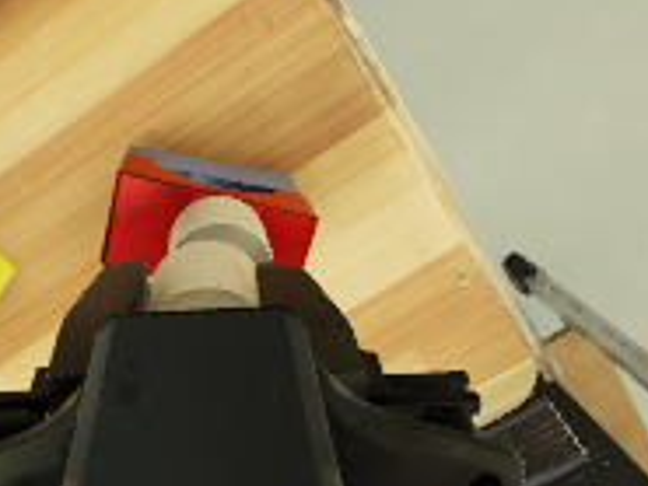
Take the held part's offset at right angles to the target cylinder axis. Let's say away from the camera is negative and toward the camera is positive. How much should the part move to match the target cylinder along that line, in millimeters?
+1.7 mm
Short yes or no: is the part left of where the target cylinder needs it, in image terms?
Yes
